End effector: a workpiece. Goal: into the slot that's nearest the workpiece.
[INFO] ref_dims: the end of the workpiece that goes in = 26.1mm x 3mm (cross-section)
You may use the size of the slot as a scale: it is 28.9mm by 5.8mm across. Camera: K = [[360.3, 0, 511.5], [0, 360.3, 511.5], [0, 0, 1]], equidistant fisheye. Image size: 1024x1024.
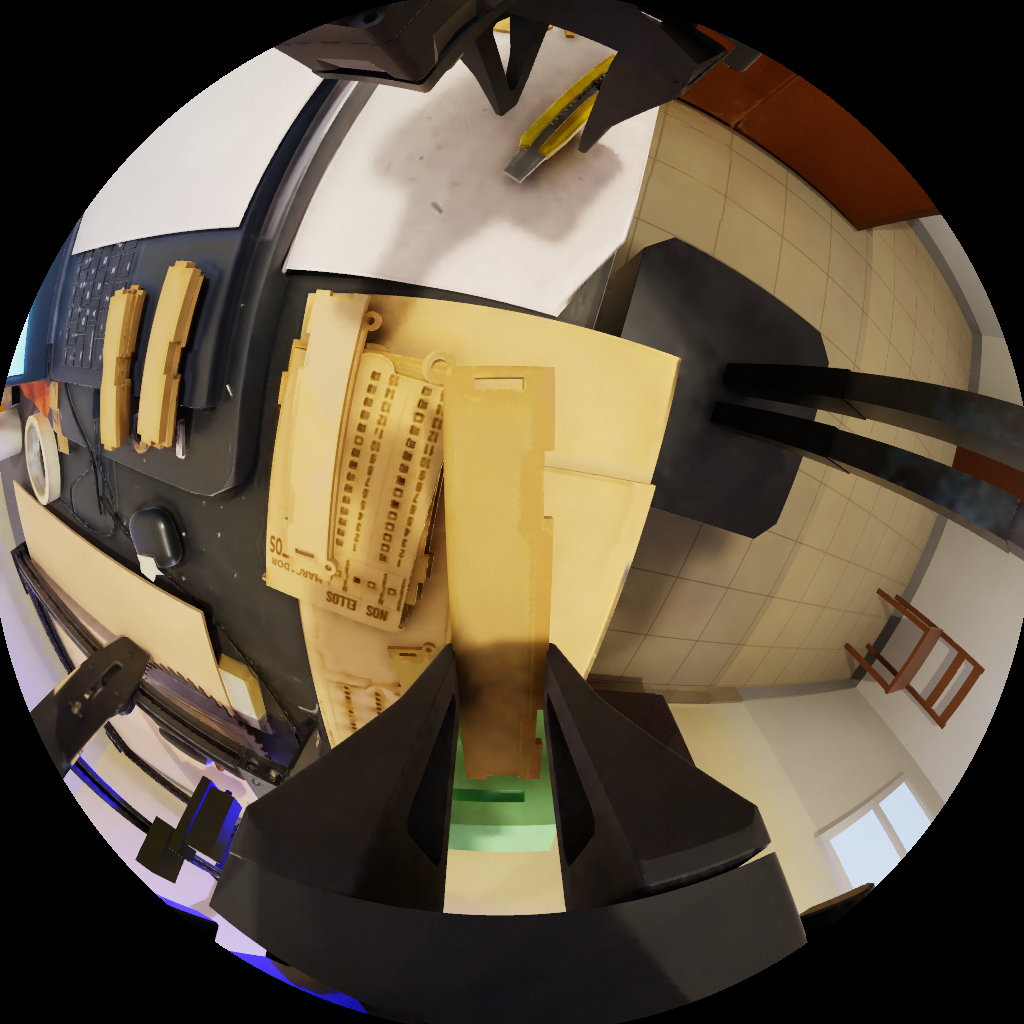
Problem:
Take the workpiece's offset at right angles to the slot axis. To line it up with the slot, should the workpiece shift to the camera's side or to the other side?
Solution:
the other side
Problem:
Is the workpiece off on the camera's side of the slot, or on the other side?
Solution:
the camera's side
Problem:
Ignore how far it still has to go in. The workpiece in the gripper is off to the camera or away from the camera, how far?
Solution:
To the camera, 1.1 mm.
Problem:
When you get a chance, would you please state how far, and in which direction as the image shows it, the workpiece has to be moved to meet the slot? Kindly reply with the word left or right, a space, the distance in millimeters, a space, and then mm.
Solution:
left 5.8 mm
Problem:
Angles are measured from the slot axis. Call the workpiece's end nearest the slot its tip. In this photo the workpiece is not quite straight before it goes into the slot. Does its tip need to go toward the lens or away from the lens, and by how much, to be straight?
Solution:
Away from the lens, 10°
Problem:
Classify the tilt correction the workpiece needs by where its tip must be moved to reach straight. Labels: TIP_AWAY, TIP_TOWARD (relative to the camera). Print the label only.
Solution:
TIP_AWAY
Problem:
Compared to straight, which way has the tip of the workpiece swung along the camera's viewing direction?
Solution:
Toward the camera
